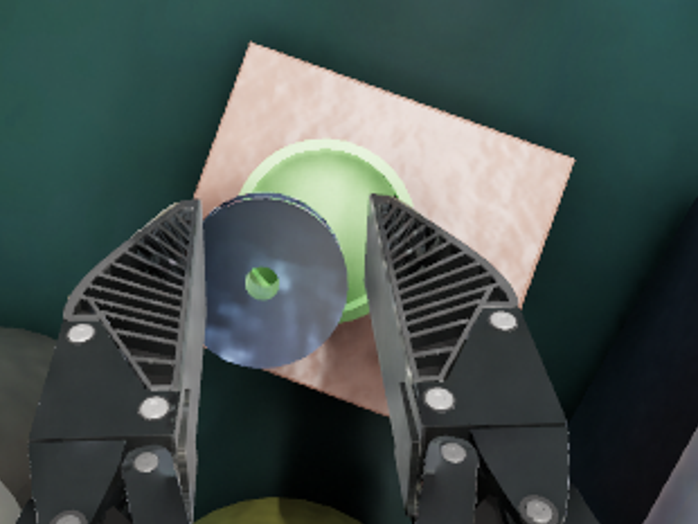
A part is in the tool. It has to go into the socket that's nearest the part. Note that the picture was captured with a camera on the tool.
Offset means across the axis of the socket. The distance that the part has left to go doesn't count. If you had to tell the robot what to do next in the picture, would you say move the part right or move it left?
I'd say move it right.
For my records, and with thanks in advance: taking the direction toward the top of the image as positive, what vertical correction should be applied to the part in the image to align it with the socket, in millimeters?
+9.1 mm
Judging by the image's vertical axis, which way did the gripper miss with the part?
Down
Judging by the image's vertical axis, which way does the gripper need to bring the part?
Up
